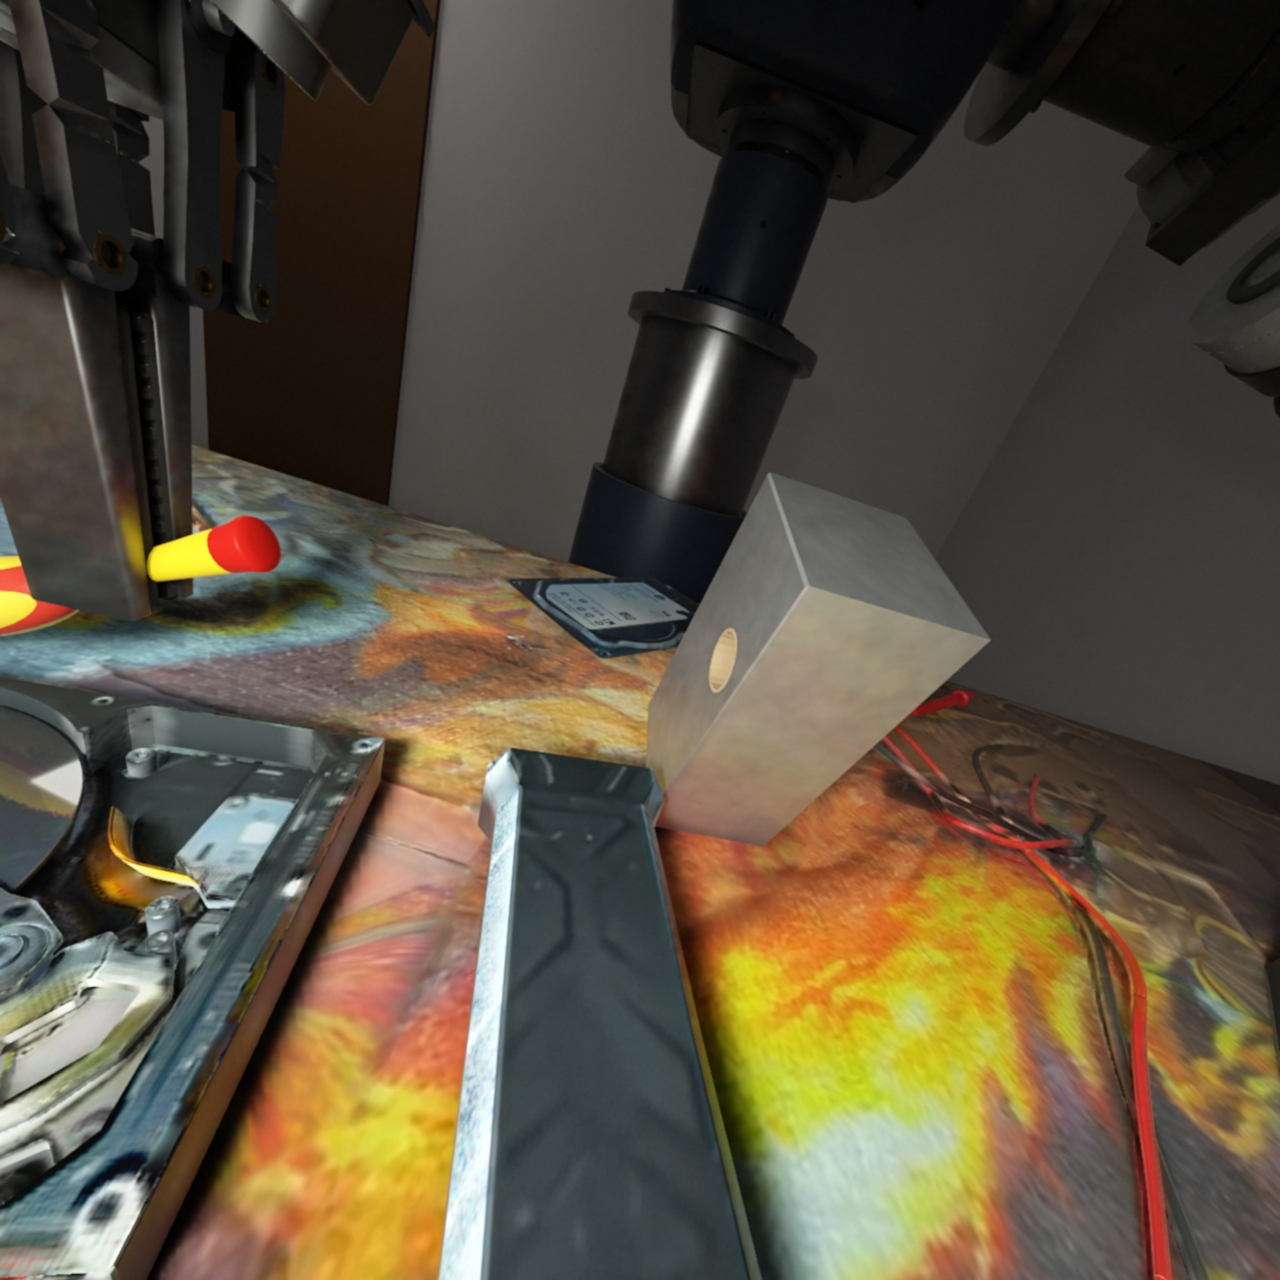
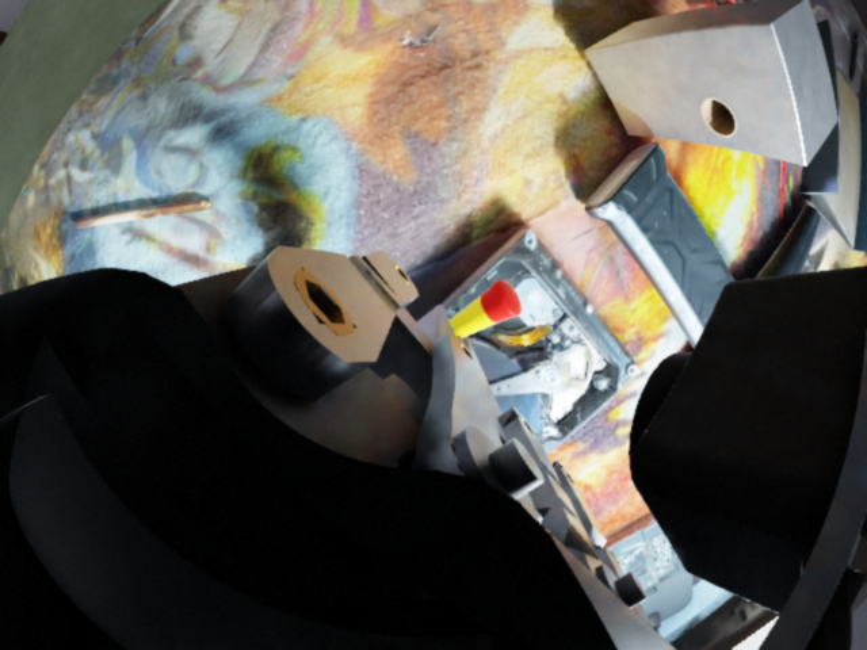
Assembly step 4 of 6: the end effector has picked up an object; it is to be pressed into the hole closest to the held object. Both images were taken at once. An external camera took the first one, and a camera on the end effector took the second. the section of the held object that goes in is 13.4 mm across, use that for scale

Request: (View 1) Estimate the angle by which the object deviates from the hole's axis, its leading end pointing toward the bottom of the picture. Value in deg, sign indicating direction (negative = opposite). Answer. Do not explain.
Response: -25
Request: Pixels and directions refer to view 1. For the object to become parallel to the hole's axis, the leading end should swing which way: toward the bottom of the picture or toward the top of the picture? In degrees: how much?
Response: Down, 25°
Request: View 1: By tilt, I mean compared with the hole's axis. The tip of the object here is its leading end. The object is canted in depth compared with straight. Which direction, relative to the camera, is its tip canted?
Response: Toward the camera
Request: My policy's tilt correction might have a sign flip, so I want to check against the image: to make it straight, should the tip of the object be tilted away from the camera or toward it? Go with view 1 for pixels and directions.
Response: The tip should be tilted away from the camera.
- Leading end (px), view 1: (263, 542)
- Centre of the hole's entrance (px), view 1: (722, 660)
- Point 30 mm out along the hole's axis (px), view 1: (618, 633)
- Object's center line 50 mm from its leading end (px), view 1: (62, 583)
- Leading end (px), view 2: (512, 295)
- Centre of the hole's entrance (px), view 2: (718, 117)
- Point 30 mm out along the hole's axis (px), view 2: (680, 151)
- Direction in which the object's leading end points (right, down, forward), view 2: [0.69, -0.44, -0.57]
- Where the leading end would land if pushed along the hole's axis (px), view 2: (719, 118)
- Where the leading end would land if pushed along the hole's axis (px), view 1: (722, 660)
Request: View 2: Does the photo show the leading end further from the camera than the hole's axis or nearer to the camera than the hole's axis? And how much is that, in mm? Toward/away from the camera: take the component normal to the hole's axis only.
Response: 0 mm
